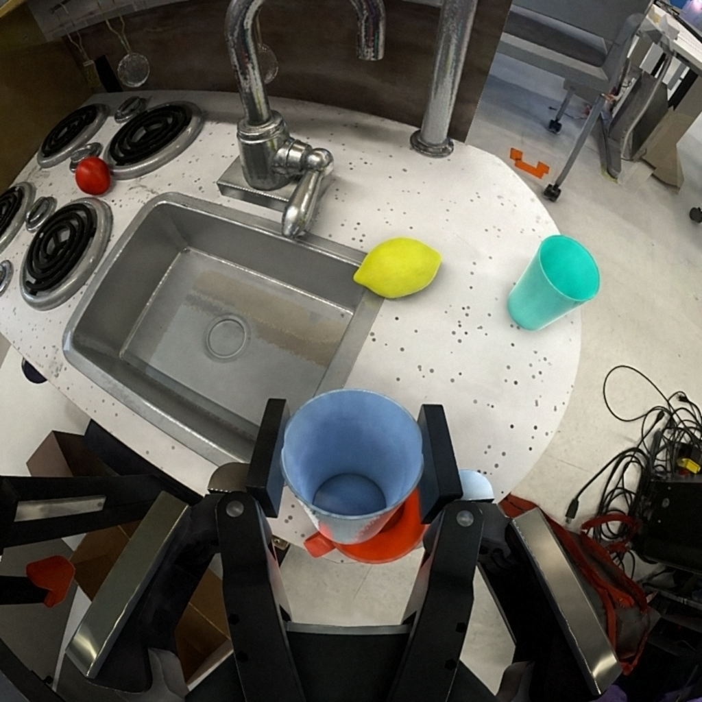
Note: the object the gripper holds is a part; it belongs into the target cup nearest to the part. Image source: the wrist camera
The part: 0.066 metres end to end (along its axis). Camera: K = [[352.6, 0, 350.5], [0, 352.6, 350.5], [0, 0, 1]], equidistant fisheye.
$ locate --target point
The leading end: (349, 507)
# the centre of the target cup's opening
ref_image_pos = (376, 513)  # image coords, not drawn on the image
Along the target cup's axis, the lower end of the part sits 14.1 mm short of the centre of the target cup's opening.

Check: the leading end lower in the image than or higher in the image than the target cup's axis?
Higher
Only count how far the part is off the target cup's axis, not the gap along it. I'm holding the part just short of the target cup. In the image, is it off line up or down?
up
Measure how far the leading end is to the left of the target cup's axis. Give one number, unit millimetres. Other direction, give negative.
14.4
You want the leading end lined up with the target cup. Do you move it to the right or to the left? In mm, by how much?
Right, 14.4 mm
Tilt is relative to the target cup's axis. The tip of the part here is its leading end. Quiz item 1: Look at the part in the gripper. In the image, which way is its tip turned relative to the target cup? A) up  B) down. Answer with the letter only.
B
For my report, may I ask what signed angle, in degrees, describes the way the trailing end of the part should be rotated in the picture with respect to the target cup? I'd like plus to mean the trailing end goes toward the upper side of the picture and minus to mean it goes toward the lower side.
-26°
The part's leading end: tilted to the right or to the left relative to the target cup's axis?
Left
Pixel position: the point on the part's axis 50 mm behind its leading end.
(351, 466)
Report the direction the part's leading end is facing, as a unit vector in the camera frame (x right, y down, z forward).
[-0.02, 0.68, 0.73]
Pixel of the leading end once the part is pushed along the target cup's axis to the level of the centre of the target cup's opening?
(349, 503)
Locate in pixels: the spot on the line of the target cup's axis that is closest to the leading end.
(378, 517)
